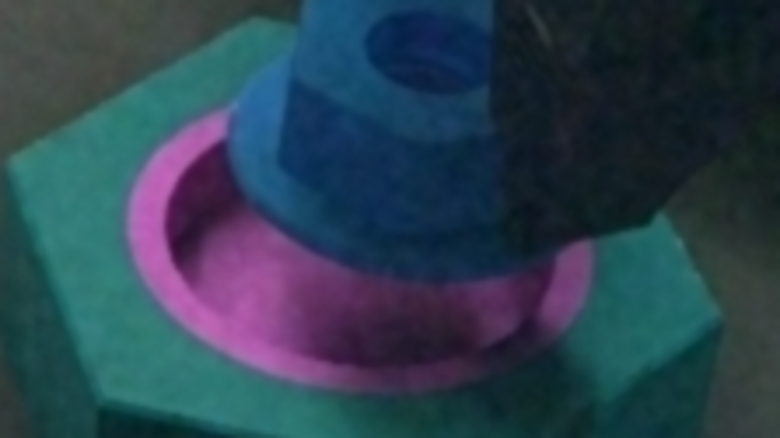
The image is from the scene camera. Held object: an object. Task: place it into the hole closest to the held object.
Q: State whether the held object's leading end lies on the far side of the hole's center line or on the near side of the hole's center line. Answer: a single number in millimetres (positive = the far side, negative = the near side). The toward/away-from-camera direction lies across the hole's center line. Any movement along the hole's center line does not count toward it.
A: 2.3

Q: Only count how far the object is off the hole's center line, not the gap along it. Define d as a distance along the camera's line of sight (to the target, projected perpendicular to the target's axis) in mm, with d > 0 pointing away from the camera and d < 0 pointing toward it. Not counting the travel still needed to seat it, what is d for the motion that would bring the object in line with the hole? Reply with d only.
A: -2.3

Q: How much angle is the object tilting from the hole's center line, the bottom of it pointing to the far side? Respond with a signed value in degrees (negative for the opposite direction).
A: -0.6
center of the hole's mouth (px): (360, 235)
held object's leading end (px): (414, 165)
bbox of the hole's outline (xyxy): [164, 112, 555, 367]
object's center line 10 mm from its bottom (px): (429, 77)
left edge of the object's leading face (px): (225, 136)
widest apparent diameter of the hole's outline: 393 px
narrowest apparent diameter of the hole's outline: 250 px
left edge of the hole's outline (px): (166, 208)
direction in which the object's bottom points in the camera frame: [-0.11, 0.74, 0.66]
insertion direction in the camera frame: [-0.09, 0.74, 0.67]
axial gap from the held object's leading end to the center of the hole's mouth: 7.1 mm
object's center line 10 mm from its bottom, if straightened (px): (427, 78)
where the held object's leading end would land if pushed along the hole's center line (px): (406, 225)
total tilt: 1.0 degrees
